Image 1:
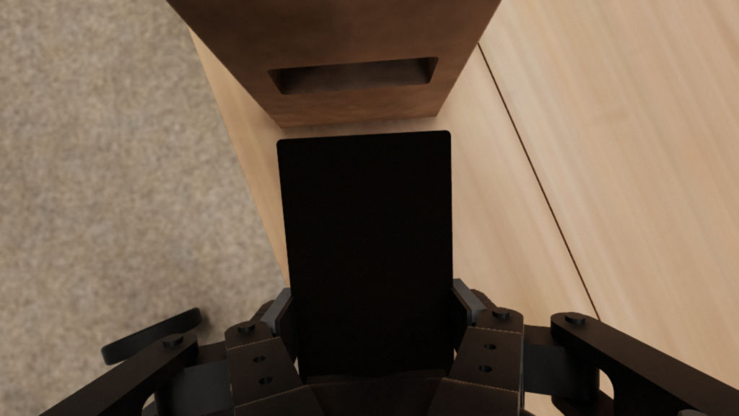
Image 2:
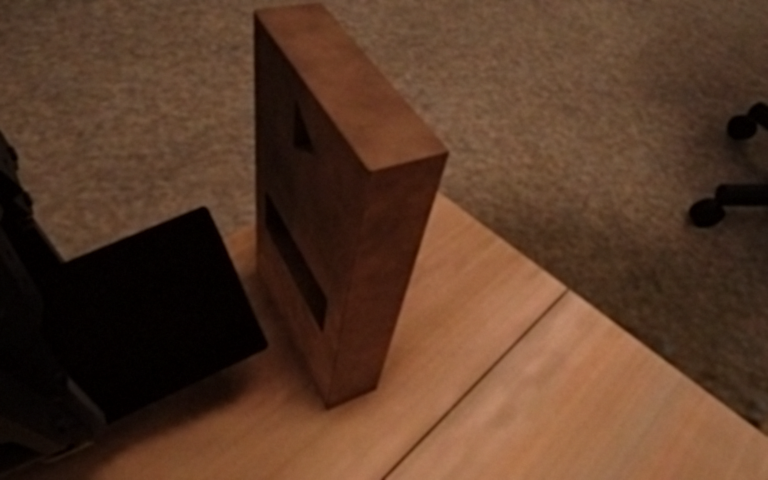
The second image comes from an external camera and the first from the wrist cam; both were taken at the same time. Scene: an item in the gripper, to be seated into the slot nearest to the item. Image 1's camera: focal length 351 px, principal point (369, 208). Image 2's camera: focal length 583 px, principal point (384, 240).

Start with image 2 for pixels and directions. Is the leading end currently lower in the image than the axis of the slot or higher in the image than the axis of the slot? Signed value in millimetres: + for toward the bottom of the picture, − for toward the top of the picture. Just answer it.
-1

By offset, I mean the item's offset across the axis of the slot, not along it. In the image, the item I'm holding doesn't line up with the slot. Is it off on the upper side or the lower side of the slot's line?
upper

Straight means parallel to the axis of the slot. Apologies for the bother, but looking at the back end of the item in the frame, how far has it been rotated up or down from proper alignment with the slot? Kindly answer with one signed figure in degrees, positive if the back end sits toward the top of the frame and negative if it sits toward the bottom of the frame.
-7°

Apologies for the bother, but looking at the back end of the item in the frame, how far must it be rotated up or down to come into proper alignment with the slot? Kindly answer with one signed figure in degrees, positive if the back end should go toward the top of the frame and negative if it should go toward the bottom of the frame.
+7°

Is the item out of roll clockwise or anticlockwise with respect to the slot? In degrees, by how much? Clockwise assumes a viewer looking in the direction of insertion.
0°

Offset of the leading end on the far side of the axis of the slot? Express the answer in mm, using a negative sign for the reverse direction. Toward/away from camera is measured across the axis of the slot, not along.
-5

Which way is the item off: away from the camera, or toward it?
toward

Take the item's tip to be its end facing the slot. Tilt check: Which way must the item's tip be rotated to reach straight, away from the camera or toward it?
The tip must be rotated 12° away from the camera.

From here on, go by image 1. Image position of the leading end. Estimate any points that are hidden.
(363, 135)

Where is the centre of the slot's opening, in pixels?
(354, 77)

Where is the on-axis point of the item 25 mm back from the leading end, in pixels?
(367, 201)

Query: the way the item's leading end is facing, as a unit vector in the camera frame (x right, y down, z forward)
[-0.05, -0.98, -0.17]

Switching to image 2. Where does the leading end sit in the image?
(236, 273)

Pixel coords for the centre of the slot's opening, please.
(293, 259)

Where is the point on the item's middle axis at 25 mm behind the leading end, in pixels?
(175, 300)

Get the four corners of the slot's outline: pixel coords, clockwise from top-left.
(265, 189), (327, 300), (322, 334), (265, 226)

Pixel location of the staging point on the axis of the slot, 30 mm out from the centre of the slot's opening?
(222, 281)

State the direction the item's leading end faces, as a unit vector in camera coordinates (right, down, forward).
[0.89, -0.40, 0.22]

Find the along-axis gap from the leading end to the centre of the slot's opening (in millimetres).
25

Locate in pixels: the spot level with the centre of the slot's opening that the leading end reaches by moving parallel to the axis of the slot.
(295, 255)

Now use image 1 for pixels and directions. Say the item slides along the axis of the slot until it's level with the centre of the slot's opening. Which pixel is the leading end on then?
(358, 71)

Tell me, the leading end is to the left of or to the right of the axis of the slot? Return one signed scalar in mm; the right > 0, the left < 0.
2

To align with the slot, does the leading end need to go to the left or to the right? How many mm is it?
2 mm left
